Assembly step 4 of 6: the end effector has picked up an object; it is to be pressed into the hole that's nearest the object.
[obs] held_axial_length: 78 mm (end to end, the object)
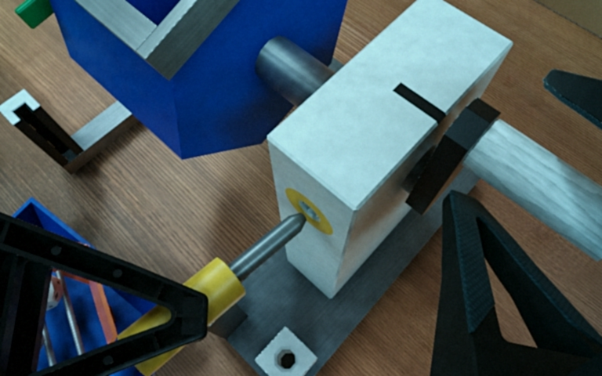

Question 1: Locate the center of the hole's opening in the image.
[308, 211]

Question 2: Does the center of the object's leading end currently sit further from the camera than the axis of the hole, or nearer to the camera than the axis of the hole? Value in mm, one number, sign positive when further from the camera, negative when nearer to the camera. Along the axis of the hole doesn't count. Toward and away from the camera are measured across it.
0

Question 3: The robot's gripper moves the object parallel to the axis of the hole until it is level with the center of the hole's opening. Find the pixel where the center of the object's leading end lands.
[308, 211]

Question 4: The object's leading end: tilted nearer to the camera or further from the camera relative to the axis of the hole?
Further

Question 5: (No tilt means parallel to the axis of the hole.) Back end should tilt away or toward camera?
away

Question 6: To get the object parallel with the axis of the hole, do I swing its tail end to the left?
No

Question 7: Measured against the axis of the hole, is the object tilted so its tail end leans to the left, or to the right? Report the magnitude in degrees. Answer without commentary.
6° left

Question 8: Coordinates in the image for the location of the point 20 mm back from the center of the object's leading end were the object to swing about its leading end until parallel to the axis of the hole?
[268, 252]

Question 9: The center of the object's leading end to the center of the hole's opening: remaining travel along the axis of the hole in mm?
3 mm

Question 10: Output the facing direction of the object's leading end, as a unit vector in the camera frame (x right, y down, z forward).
[0.73, -0.58, 0.36]

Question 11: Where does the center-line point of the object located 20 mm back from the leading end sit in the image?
[265, 247]
